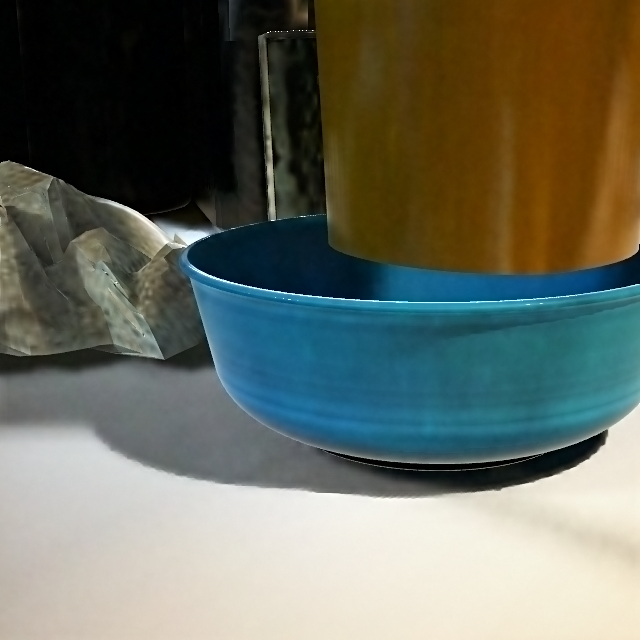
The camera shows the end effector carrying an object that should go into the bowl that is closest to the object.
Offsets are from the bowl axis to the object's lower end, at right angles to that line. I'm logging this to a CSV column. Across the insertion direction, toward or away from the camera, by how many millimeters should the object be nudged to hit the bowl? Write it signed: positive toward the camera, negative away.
-22.1

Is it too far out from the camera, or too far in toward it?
Too far in toward the camera, 22.1 mm.

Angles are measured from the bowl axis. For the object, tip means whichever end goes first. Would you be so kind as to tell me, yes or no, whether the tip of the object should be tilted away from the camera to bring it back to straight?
Yes

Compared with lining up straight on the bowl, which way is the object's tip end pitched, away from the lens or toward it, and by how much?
Toward the lens, 2°

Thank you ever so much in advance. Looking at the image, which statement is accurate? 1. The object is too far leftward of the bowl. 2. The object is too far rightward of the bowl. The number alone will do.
2

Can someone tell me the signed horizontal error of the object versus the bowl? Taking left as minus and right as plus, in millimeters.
+10.6 mm

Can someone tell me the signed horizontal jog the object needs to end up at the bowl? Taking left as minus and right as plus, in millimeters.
-10.6 mm
